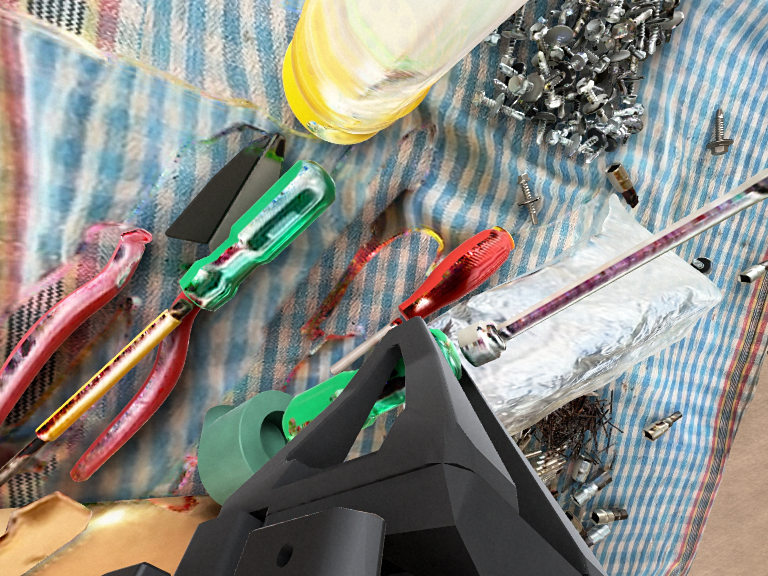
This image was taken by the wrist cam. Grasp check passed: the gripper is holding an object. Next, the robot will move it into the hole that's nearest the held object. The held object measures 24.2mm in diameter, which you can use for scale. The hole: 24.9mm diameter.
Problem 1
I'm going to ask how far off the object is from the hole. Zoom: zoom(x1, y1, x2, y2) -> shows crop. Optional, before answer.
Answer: zoom(200, 346, 430, 576)
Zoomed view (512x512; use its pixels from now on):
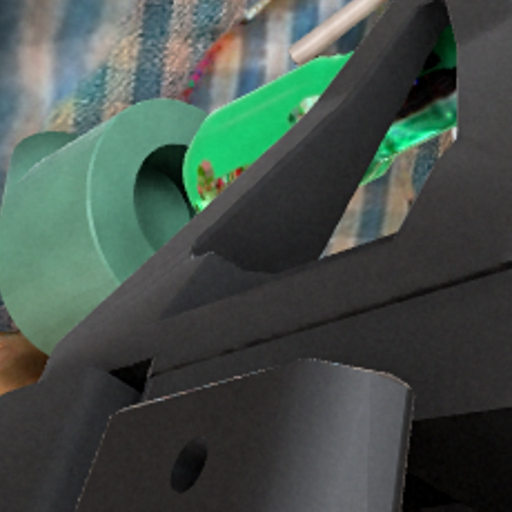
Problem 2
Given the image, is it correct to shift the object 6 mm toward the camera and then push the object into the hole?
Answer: No. That move goes the wrong way. Shift the object 6 mm away from the camera. Then push it straight in.
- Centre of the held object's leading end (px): (218, 183)
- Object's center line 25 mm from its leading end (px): (310, 134)
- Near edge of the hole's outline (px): (139, 226)
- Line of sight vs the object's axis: 44.9°
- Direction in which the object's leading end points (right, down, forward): [-0.75, 0.50, 0.43]
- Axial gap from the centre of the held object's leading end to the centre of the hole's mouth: 16 mm
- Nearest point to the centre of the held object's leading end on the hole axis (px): (238, 175)
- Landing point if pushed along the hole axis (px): (163, 211)
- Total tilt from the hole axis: 1.0°
